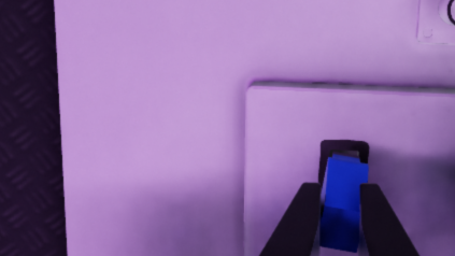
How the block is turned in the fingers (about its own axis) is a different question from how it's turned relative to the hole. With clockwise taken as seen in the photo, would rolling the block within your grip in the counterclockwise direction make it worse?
No
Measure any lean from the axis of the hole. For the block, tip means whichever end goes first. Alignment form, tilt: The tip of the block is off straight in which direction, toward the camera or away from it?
The tip is off straight by 4.8° toward the camera.
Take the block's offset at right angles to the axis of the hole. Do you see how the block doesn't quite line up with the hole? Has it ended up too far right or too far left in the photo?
It's ended up too far left.
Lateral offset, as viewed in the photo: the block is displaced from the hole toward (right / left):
Left
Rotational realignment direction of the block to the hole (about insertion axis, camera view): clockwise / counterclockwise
counterclockwise
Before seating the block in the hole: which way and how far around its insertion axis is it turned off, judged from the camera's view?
clockwise 8.0°
